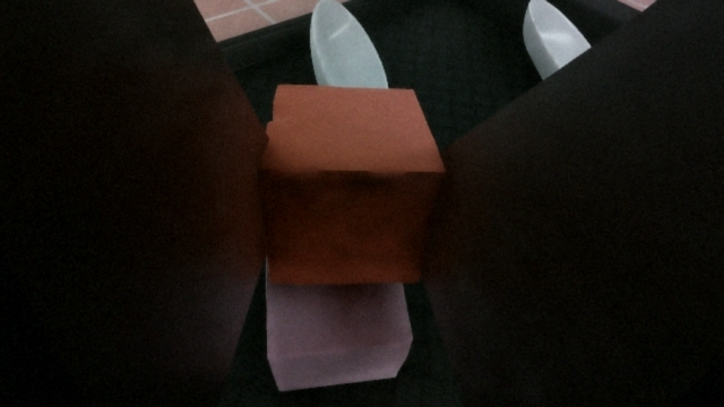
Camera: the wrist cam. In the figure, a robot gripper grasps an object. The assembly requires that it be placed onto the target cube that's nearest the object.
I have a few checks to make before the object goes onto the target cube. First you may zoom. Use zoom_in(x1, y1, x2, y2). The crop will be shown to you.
zoom_in(180, 47, 540, 407)
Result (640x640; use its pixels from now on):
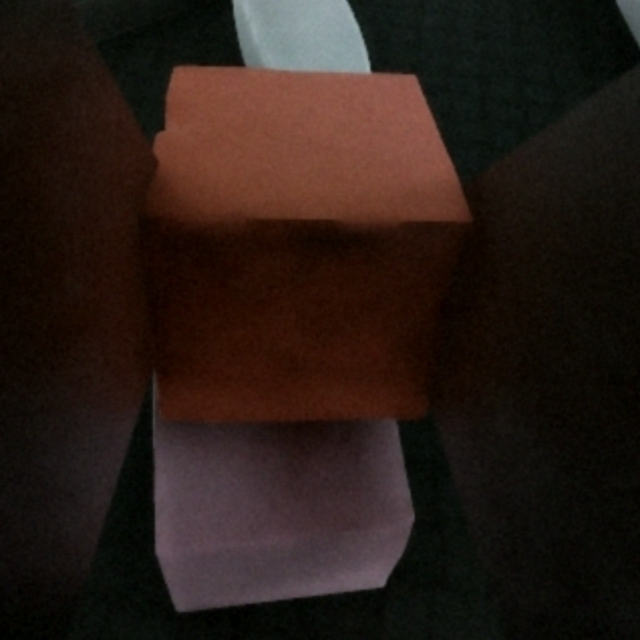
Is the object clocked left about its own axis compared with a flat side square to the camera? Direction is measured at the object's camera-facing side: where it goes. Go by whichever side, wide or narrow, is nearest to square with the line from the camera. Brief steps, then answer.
Across its lower end, its midline runs from [174, 323] to [404, 324]
Square to the camera, that would run from [175, 317] to [405, 329]
So it's rolled about 4° right
=> no
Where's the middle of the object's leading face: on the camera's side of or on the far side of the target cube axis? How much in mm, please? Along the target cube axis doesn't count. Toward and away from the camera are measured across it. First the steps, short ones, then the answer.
Lower end at [291, 323], target cube at [275, 418]
Gap along the axis ≈ 5.0 mm
Pushed straight on, it lands at [290, 341]
Its miss has a component of 76.5 px away from the camera
Scale that way ≈ 6.07 px/mm
Offset = 76.5 / 6.07 = 12.6 mm
=> far side, 12.6 mm
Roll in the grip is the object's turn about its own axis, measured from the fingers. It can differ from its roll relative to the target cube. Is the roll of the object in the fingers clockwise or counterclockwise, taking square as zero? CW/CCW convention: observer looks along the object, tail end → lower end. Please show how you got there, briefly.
Across its lower end, its midline runs from [174, 323] to [404, 324]
Square in the fingers, that would run from [174, 321] to [404, 326]
So it's rolled about 2° counterclockwise
=> counterclockwise
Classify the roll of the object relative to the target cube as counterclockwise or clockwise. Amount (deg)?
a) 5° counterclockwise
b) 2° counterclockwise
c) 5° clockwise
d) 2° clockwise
c
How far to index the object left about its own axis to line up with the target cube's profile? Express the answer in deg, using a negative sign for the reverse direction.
-5
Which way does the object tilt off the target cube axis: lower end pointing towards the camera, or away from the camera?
towards
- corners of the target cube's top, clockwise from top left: [151, 326], [373, 309], [420, 525], [148, 558]
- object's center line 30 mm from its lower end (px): [301, 139]
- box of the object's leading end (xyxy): [159, 246, 426, 425]
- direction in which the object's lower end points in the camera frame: [-0.07, 0.77, 0.63]
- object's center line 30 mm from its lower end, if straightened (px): [299, 177]
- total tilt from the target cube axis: 14°
